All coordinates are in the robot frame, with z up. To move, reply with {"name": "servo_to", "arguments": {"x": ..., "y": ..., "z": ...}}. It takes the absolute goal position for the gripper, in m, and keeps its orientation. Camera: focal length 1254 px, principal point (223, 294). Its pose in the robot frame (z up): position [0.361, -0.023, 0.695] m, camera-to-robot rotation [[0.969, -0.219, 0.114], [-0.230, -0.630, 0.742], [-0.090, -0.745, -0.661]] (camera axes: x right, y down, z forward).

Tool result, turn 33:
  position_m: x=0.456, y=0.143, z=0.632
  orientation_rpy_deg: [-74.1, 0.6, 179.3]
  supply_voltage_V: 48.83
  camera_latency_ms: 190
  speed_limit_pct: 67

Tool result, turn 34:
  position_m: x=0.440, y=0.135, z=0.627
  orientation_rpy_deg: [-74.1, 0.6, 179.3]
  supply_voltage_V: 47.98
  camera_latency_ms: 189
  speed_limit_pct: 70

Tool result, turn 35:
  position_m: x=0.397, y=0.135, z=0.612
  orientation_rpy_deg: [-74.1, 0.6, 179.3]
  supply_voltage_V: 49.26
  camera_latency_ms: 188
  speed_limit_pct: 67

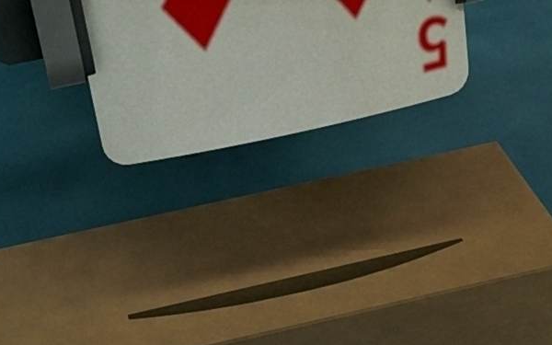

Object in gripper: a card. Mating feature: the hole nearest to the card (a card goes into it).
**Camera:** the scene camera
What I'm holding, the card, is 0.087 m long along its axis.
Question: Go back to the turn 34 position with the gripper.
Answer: {"name": "servo_to", "arguments": {"x": 0.440, "y": 0.135, "z": 0.627}}
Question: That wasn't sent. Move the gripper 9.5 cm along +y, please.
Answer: {"name": "servo_to", "arguments": {"x": 0.397, "y": 0.230, "z": 0.612}}
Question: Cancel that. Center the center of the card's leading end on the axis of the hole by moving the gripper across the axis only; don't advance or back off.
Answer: {"name": "servo_to", "arguments": {"x": 0.397, "y": 0.135, "z": 0.612}}
